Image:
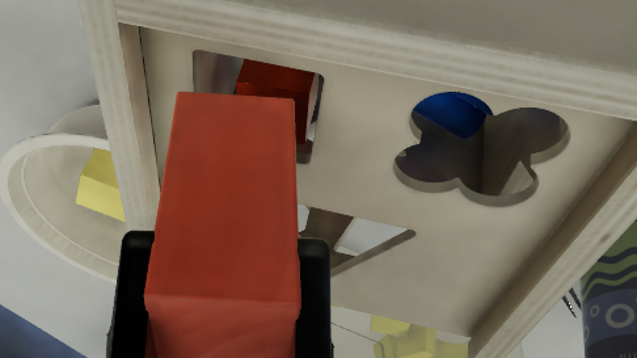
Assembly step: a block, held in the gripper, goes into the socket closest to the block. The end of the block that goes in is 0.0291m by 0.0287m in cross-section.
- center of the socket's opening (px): x=254, y=111
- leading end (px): x=234, y=138
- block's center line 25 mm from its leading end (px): x=229, y=209
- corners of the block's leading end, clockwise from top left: x=176, y=89, x=295, y=96, x=284, y=180, x=180, y=174
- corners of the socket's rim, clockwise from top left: x=191, y=48, x=325, y=74, x=309, y=165, x=196, y=141
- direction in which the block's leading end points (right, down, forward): [0.03, -0.76, 0.64]
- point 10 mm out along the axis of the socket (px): x=245, y=137
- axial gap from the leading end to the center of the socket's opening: 13.7 mm
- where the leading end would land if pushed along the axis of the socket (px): x=246, y=102
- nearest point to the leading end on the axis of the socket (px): x=242, y=147
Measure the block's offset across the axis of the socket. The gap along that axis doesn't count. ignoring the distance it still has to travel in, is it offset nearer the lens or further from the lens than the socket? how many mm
nearer the lens, 2.2 mm
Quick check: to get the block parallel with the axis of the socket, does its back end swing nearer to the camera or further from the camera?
further
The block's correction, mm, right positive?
2.8 mm
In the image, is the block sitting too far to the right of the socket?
No
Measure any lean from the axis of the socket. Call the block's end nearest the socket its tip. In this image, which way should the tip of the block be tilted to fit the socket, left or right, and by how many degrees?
Right, 11 degrees
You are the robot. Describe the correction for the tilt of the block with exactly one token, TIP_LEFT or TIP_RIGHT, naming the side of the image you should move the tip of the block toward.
TIP_RIGHT
